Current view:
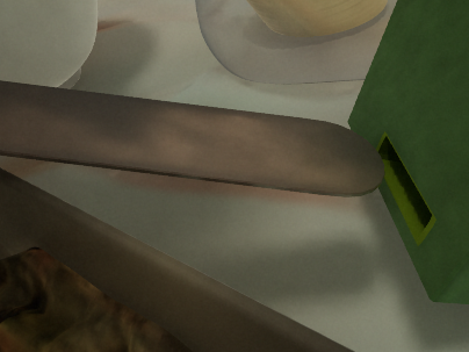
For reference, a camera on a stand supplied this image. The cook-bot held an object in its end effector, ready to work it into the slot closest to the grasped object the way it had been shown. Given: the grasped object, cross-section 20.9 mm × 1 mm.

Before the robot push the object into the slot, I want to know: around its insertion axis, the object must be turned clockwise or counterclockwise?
Counterclockwise
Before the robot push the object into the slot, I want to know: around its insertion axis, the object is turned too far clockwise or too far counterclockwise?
Too far clockwise
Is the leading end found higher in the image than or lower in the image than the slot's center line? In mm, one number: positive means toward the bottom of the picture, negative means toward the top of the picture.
-3
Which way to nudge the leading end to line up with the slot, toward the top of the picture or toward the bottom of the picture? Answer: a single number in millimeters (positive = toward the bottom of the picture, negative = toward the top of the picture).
+3
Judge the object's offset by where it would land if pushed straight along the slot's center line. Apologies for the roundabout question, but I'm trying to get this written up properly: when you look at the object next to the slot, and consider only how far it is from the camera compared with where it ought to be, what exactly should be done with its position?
Move it farther from the camera
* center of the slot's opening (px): (399, 182)
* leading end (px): (381, 161)
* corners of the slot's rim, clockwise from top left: (386, 135), (432, 216), (416, 240), (375, 157)
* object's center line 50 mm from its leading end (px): (101, 127)
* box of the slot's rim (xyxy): [375, 135, 432, 240]
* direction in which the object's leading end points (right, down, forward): [0.97, 0.09, 0.24]
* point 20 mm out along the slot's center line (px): (304, 168)
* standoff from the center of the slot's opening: 5 mm
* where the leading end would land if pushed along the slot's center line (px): (406, 165)
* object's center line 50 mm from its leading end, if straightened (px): (102, 116)
